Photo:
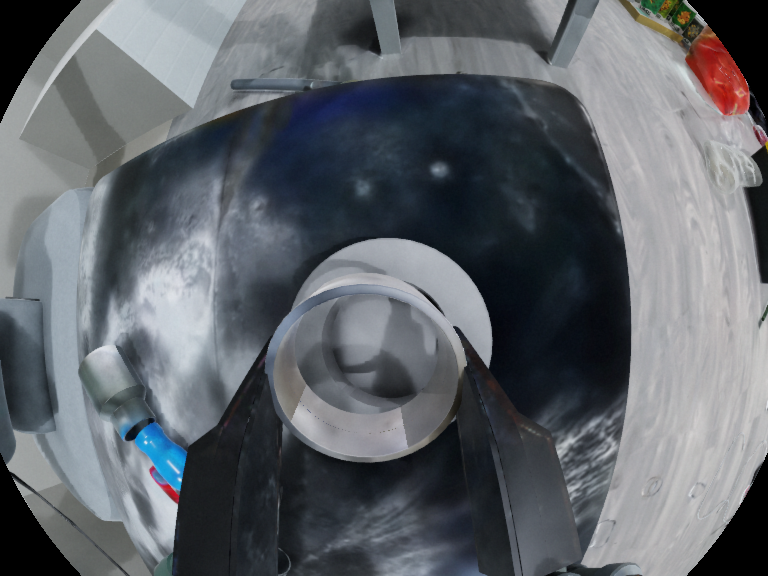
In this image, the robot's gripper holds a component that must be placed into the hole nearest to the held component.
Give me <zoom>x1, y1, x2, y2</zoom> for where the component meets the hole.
<zoom>240, 250, 490, 500</zoom>
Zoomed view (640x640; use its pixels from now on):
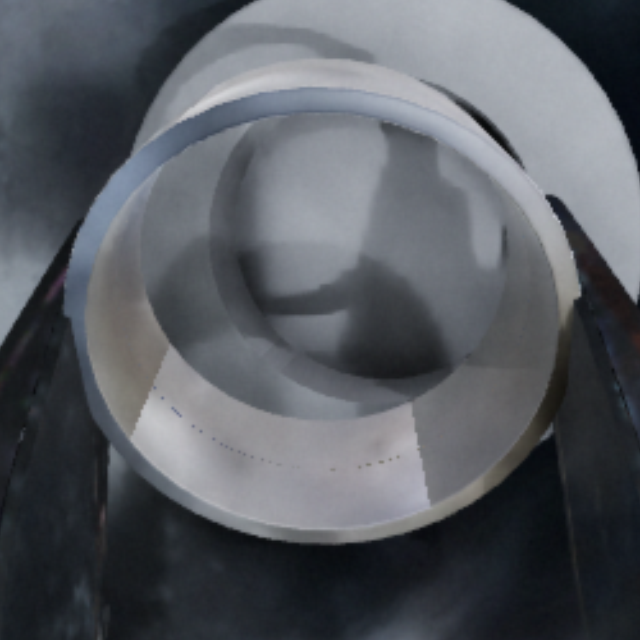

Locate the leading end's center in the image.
(323, 264)

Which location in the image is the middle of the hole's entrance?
(369, 242)

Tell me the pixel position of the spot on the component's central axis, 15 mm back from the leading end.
(322, 328)

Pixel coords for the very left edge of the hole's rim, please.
(208, 237)

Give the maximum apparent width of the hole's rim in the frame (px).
335 px

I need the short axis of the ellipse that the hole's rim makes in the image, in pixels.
328 px

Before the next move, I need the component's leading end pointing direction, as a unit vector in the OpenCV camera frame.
[-0.05, -0.16, 0.99]

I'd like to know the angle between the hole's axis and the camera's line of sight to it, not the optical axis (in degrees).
11°

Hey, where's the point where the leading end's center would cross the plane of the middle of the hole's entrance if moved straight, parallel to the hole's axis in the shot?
(356, 241)

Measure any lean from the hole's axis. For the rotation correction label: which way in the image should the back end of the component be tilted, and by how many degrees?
Left, 11°

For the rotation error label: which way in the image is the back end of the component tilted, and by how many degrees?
Right, 11°

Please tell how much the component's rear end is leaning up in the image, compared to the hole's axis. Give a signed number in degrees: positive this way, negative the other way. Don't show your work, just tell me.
-13

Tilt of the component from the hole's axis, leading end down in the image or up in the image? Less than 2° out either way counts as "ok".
Up

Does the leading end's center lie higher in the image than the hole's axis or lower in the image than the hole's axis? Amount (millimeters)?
Higher, 0.1 mm
